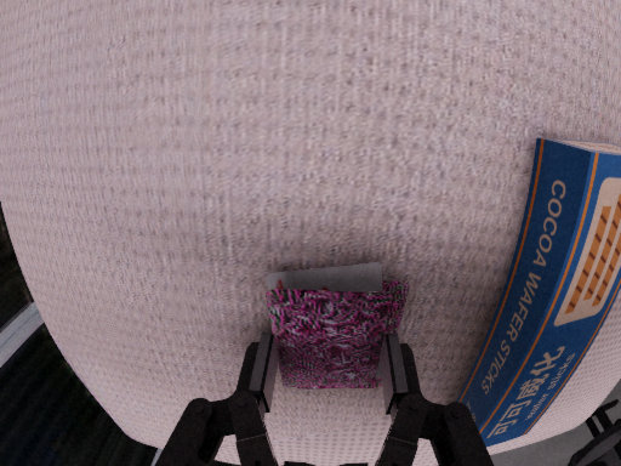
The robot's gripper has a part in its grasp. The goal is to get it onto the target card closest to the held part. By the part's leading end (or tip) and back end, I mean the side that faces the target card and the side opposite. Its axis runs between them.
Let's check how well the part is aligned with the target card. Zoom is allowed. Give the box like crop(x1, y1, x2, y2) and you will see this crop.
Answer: crop(220, 210, 460, 450)
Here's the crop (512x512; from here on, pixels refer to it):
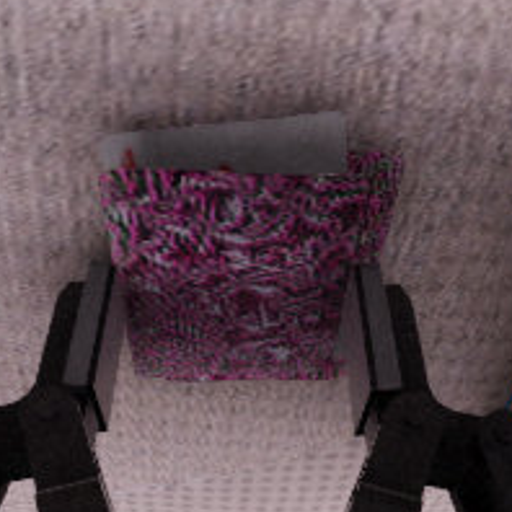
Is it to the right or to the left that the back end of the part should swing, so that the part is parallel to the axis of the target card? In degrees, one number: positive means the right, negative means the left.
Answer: -1
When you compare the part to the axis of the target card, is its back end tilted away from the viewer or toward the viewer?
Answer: away
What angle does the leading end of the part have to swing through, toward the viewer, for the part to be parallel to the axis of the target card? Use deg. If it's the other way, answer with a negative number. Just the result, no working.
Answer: -10
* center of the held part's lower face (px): [236, 290]
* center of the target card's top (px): [238, 267]
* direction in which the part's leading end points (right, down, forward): [0.02, -0.56, 0.83]
